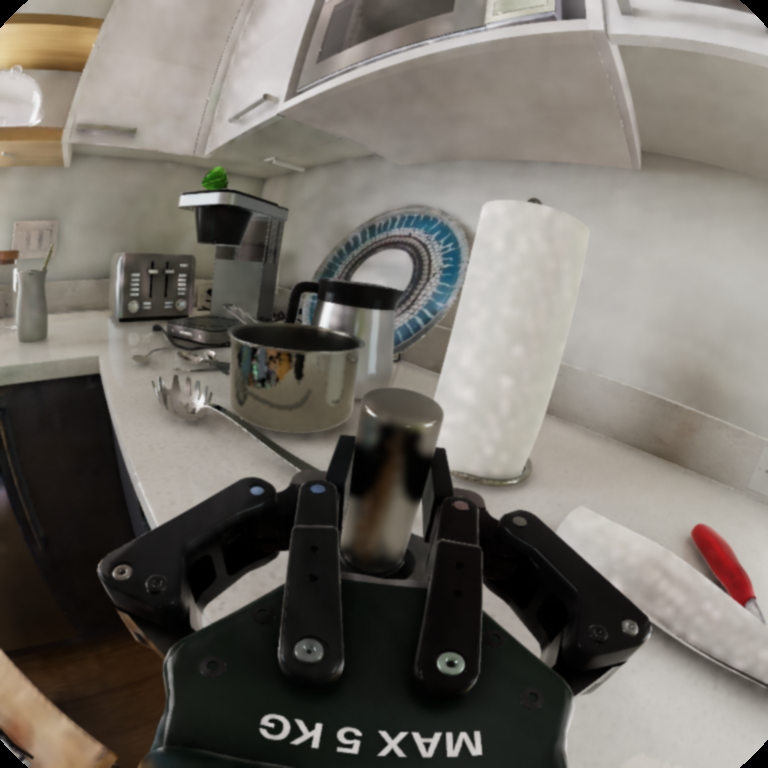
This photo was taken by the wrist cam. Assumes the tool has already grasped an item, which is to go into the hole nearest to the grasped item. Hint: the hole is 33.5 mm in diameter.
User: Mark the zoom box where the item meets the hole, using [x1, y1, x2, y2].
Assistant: [220, 390, 520, 690]
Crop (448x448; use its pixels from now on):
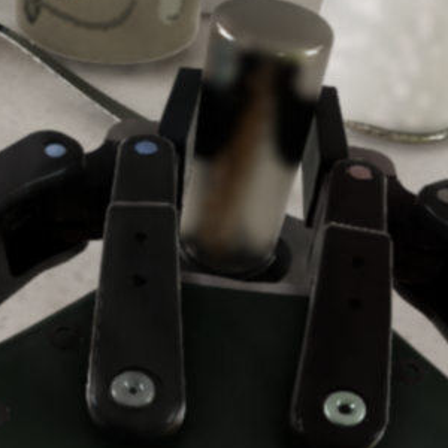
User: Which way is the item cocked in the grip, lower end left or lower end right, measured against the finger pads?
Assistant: Left
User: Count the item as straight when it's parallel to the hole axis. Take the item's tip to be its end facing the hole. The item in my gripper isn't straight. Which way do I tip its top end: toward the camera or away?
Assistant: Away from the camera.
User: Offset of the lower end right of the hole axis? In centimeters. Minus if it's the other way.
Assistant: -0.58
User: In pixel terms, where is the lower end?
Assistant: (226, 242)
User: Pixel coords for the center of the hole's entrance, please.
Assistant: (242, 252)
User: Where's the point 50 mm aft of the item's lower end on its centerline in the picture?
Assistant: (252, 122)
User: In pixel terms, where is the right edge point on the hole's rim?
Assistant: (292, 261)
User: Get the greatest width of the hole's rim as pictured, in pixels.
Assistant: 101 px
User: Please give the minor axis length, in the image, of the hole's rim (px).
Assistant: 68 px
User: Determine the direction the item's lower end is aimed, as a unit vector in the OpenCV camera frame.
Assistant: [-0.16, 0.92, 0.36]
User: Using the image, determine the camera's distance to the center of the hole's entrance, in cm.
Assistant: 18.5 cm
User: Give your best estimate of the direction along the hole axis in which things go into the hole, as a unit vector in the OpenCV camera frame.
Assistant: [-0.16, 0.95, 0.29]
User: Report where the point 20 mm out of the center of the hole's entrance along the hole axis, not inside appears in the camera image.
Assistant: (252, 208)
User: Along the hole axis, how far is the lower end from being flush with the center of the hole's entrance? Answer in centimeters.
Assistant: 0.35 cm
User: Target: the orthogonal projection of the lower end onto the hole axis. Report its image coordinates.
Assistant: (243, 245)
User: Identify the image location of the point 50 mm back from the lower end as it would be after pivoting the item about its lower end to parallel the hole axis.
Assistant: (251, 114)
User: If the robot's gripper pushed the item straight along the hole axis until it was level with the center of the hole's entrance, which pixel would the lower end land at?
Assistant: (225, 249)
